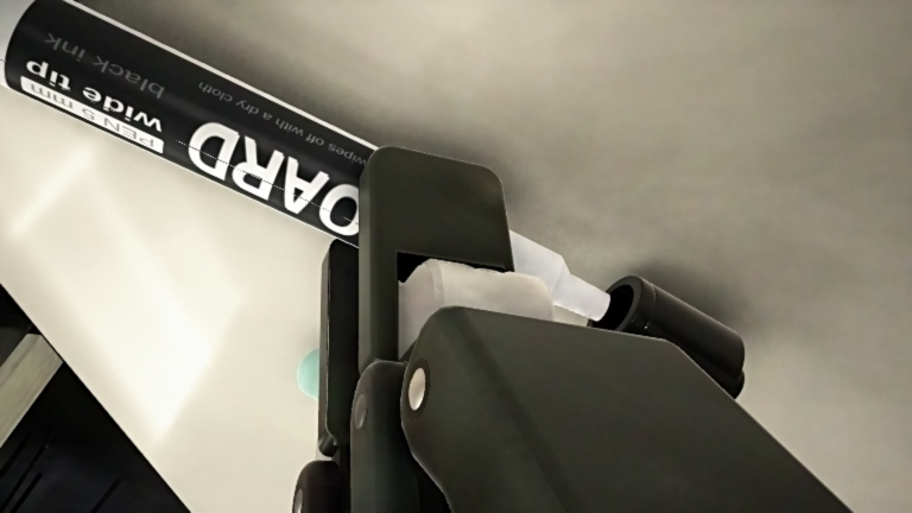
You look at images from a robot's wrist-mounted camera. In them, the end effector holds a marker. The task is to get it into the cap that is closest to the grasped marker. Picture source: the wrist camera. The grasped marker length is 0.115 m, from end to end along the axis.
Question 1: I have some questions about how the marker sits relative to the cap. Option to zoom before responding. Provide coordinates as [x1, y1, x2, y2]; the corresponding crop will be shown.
[540, 240, 660, 360]
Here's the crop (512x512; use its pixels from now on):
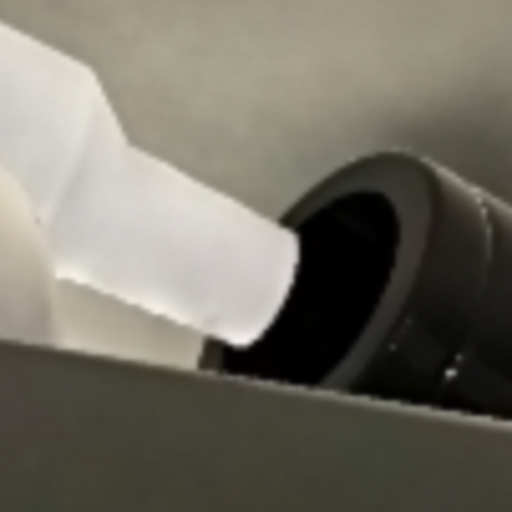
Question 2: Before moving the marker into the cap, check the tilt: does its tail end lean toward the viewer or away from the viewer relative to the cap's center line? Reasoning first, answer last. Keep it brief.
If it were straight, the marker would be seen about 64° from end-on
It's seen about 70° from end-on
Its tail end leans 70 - 64 = 6° away from the viewer, so its leading end points toward the viewer
Answer: Away
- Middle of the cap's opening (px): [308, 304]
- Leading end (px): [285, 299]
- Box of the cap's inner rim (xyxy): [220, 190, 399, 419]
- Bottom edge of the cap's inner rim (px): [234, 414]
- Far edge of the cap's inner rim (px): [259, 272]
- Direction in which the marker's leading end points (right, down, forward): [0.90, 0.42, 0.15]
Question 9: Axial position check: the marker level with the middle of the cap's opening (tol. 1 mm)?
Yes
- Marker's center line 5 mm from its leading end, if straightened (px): [192, 237]
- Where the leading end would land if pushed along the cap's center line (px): [303, 310]
